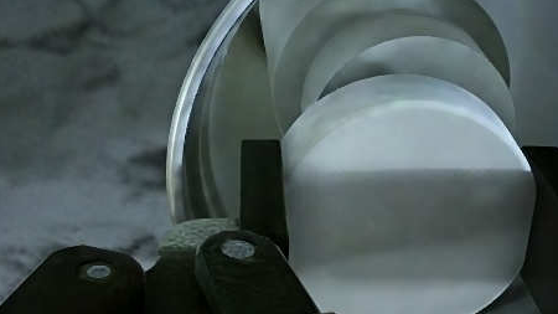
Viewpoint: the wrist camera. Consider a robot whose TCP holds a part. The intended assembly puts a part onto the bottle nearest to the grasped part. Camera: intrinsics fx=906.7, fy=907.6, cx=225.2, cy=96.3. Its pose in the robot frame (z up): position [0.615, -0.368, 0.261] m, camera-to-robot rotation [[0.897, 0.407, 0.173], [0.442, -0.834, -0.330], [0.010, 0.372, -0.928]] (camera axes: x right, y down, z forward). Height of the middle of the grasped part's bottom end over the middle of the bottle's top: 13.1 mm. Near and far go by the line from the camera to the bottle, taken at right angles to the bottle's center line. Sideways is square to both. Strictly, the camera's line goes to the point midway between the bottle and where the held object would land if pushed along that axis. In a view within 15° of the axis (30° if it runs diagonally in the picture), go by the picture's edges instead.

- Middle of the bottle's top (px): x=412, y=134
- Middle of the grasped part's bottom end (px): x=392, y=191
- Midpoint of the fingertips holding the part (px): x=391, y=186
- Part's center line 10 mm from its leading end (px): x=402, y=218
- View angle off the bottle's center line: 27.0°
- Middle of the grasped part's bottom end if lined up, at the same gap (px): x=426, y=163
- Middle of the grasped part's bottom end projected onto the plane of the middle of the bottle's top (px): x=380, y=160
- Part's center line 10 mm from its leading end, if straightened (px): x=402, y=218

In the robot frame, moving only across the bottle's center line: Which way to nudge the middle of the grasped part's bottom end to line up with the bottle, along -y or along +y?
+y

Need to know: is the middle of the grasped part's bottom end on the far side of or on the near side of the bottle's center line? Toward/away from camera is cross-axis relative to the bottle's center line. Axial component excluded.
Far side

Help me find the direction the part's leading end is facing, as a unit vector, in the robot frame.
[0.01, 0.00, -1.00]

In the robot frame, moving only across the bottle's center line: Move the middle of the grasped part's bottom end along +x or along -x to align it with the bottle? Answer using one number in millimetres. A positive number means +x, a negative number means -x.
2.8
